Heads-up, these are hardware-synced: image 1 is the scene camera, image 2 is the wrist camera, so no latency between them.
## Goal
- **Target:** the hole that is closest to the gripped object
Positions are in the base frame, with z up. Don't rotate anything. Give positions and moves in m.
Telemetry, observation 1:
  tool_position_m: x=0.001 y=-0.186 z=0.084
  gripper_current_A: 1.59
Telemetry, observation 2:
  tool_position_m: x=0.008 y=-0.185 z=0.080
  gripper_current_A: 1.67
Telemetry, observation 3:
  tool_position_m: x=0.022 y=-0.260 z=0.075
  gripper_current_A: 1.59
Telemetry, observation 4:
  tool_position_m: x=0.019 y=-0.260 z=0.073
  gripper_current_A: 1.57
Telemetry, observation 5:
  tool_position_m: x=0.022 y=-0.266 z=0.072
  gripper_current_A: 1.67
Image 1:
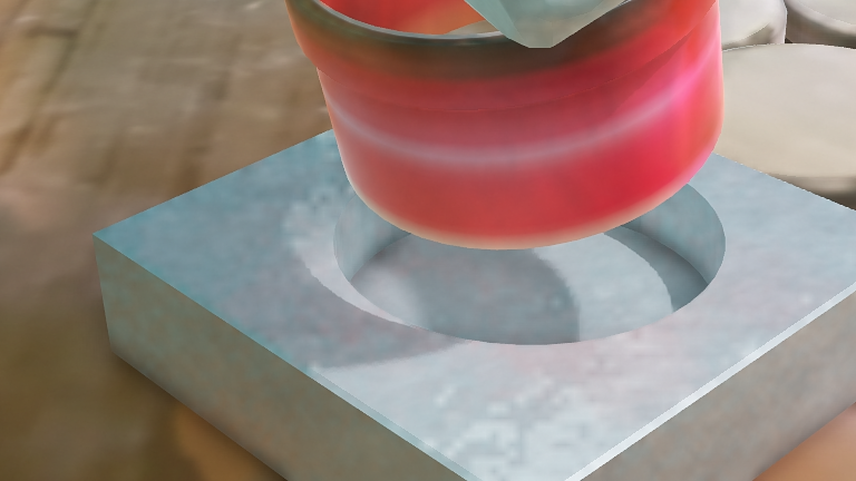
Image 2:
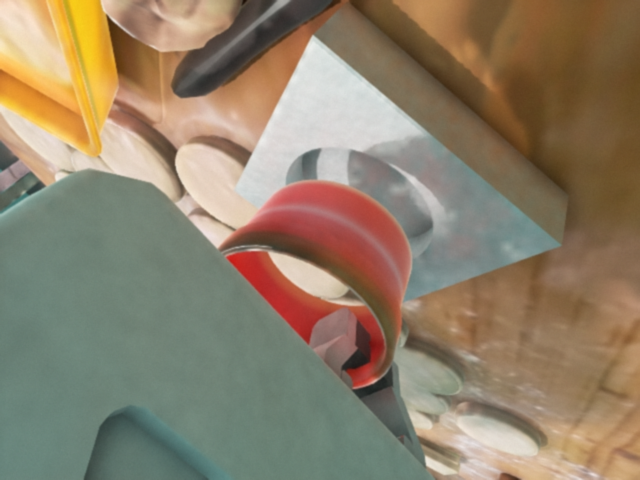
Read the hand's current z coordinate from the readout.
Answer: 0.072 m

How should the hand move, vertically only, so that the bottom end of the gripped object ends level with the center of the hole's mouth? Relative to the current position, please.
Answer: x=0.000 y=0.000 z=-0.023

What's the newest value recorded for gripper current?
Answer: 1.67 A
